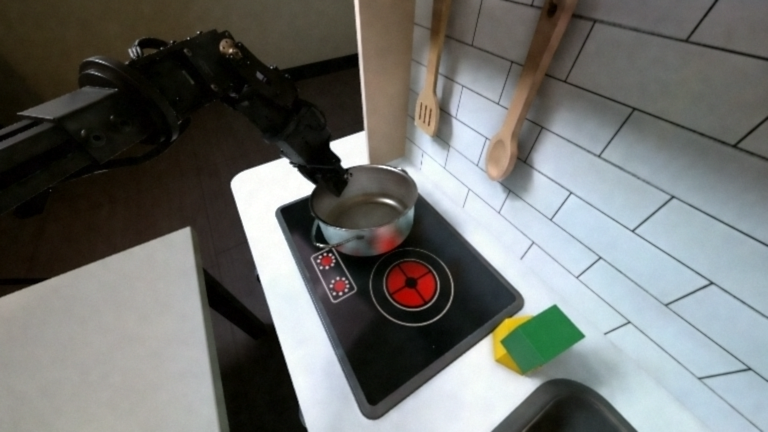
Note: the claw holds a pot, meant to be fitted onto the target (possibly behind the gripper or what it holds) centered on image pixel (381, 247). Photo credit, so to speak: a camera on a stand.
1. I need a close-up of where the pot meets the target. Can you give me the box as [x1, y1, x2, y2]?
[180, 42, 570, 432]
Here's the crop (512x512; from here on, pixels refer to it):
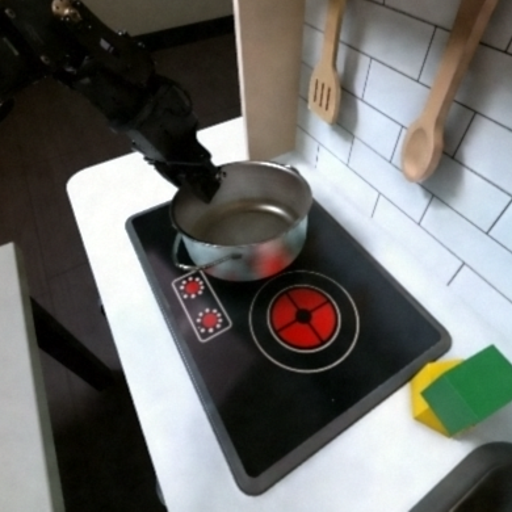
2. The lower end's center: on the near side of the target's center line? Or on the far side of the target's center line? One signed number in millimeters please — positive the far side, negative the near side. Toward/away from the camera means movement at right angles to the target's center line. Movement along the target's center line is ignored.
26.4
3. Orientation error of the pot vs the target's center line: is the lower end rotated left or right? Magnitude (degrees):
right, 3°
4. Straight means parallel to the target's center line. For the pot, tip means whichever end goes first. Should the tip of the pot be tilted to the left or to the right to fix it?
The tip should be tilted to the left.
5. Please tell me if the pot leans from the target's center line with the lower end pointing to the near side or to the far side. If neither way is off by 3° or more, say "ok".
near side
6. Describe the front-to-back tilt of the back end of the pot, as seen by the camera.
Leaning away from the camera
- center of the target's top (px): (264, 269)
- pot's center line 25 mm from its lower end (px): (244, 221)
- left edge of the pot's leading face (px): (196, 246)
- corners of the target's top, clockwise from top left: (129, 219), (272, 162), (445, 337), (250, 482)
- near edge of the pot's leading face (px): (249, 280)
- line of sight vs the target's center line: 34°
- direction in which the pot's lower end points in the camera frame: [0.08, 0.74, 0.66]
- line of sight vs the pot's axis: 47°
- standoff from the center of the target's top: 11.4 mm
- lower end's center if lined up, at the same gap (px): (264, 262)
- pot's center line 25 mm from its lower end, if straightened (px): (246, 223)
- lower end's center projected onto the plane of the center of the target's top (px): (248, 248)
